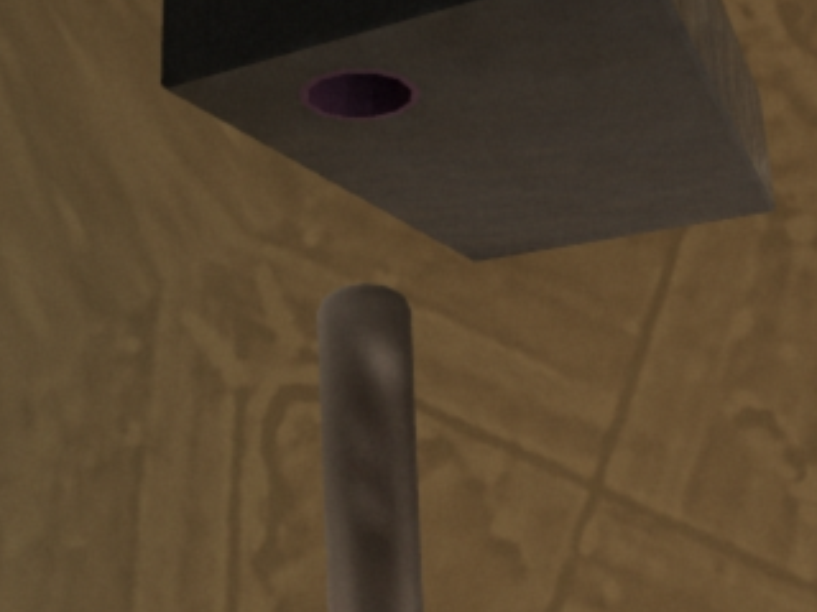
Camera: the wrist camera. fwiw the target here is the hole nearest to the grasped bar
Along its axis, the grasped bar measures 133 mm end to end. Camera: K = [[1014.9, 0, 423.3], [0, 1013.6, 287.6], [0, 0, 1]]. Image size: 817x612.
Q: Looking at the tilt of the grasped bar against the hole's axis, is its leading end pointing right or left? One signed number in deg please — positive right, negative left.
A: -1.1
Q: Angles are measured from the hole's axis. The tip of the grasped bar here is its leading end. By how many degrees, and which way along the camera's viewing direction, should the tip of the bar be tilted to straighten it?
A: 12.3° away from the camera
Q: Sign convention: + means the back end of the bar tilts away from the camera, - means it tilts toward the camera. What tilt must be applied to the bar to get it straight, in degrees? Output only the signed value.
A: -12.3
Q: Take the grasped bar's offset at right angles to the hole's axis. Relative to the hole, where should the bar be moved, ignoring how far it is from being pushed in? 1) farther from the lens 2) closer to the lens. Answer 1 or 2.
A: 1
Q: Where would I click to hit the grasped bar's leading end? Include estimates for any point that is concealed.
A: [361, 283]
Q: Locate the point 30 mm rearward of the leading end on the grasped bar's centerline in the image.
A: [374, 518]
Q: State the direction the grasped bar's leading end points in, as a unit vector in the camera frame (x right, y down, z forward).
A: [-0.05, -1.00, 0.03]
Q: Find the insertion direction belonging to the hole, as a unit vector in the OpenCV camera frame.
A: [-0.05, -0.97, 0.24]
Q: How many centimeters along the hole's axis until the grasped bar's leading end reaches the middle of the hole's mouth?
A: 2.7 cm
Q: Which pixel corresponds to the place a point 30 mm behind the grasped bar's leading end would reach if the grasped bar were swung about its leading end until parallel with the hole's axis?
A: [369, 523]
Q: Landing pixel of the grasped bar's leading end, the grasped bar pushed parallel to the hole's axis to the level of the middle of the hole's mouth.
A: [355, 88]
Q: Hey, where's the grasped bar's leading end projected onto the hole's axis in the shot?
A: [366, 287]
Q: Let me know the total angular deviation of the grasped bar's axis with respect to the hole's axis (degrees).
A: 12.4 degrees
